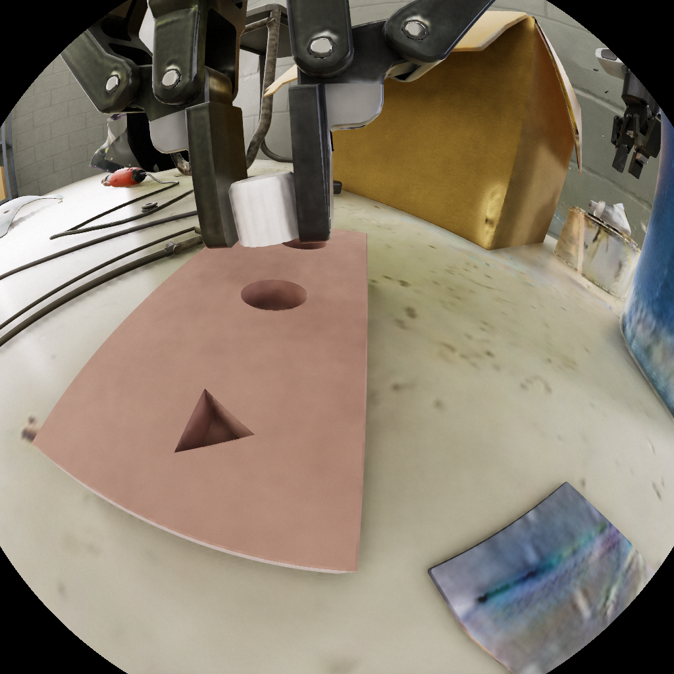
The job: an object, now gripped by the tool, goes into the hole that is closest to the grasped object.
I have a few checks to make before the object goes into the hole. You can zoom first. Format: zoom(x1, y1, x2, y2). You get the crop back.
zoom(220, 140, 410, 330)
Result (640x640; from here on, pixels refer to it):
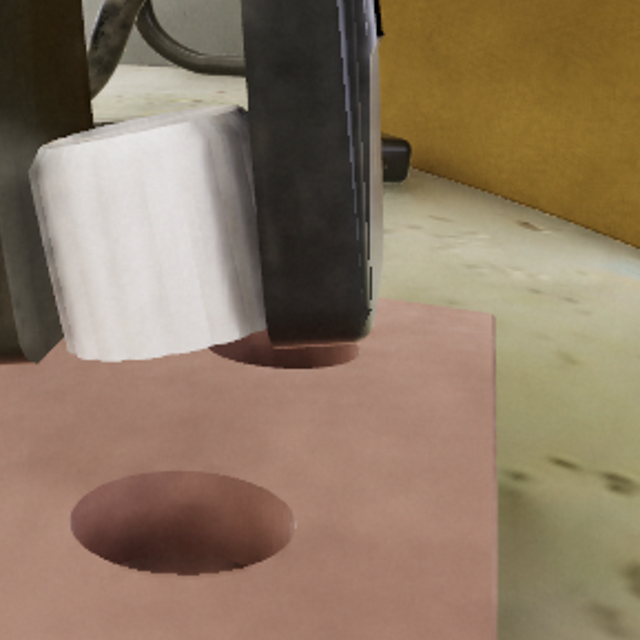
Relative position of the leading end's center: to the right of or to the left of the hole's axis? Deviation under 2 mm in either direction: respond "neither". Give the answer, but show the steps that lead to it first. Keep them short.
Leading end at (180, 320), hole at (182, 517)
Gap along the axis ≈ 18.4 mm
Pushed straight in, it lands at (182, 519)
Its miss has a component of 0.1 px to the left
Scale that way ≈ 11.23 px/mm
Offset = 0.1 / 11.23 = 0.0 mm
Answer: neither
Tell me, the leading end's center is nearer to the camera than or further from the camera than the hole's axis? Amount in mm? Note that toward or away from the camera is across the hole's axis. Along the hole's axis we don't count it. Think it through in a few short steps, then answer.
Leading end at (180, 320), hole at (182, 517)
Gap along the axis ≈ 18.4 mm
Pushed straight in, it lands at (182, 519)
Its miss has a component of 2.0 px nearer to the camera
Scale that way ≈ 5.86 px/mm
Offset = 2.0 / 5.86 = 0.3 mm
Answer: 0.3 mm nearer
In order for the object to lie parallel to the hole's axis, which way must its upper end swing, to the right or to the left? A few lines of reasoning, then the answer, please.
Leading end at (180, 320)
10 mm back along its center line: (156, 199)
If it were straight, that would be at (183, 197)
The difference has a component of 27.3 px to the left
At about 13.37 px/mm, that's 27.3 / 13.37 = 2.0 mm
Its upper end leans asin(2.0 / 10) = 12° that way, so its leading end points to the right
Answer: Right
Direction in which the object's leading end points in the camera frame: [0.10, 0.76, 0.64]
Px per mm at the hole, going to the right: 11.2
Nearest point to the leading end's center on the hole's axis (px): (180, 319)
